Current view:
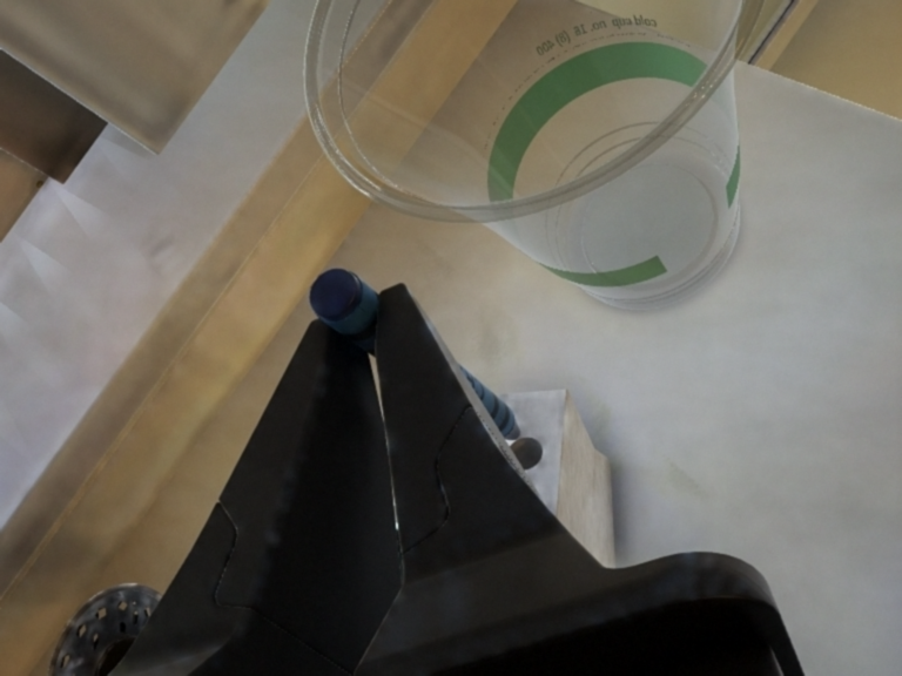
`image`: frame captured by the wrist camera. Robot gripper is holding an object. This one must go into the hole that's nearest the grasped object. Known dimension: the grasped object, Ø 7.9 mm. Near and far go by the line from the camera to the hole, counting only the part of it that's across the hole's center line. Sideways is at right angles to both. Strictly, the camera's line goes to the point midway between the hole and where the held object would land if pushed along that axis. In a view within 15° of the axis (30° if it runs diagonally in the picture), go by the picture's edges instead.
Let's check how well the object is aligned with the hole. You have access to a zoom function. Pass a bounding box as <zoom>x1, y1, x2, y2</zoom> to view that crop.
<zoom>470, 350, 610, 490</zoom>
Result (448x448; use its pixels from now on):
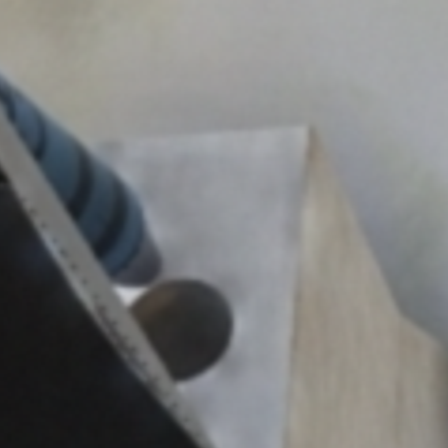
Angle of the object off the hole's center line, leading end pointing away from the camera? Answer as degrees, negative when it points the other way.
16
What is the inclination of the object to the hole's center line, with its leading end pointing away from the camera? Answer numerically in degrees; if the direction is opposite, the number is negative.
16
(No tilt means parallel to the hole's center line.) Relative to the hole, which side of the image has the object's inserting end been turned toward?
Right
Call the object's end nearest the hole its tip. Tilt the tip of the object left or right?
Left
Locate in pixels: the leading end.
(139, 265)
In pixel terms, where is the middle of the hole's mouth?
(174, 330)
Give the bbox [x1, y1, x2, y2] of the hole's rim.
[117, 278, 233, 384]
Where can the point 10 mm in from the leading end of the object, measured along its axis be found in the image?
(95, 232)
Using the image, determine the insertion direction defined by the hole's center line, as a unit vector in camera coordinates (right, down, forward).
[0.35, 0.59, 0.73]
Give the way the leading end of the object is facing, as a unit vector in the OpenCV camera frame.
[0.36, 0.32, 0.88]
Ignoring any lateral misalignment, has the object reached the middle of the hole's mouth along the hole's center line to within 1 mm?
No
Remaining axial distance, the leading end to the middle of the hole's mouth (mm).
10 mm
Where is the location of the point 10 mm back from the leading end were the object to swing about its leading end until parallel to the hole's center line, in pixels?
(95, 190)
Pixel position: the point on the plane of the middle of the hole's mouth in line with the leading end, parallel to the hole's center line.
(178, 332)
